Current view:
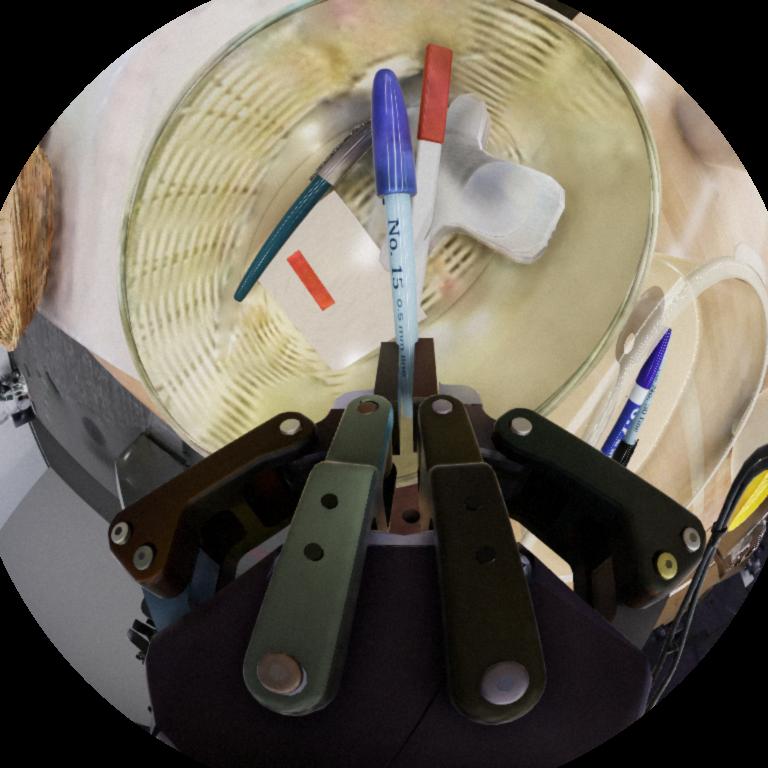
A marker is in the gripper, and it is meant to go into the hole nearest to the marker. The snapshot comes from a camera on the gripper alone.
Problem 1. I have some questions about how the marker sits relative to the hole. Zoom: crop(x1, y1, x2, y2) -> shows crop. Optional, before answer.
crop(260, 310, 530, 580)
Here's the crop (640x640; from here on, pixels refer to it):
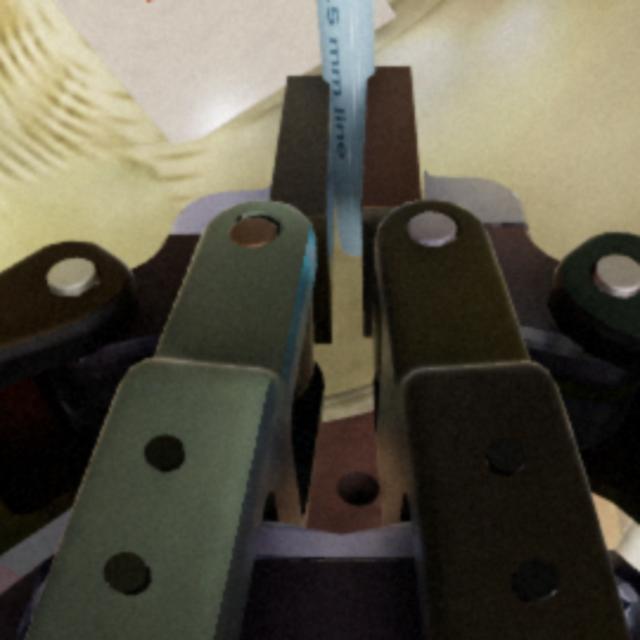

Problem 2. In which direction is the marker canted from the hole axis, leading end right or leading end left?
right

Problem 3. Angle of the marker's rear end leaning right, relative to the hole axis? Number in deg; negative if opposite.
-5

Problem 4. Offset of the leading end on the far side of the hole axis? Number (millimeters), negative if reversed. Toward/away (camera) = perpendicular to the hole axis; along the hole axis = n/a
0.4
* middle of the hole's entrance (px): (358, 488)
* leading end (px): (356, 250)
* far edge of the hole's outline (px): (359, 472)
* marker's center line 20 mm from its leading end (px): (352, 145)
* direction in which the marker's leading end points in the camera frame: [0.07, 0.90, 0.44]
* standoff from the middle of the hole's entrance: 72.0 mm
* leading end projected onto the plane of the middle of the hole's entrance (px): (338, 485)
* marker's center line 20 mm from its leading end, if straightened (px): (362, 149)
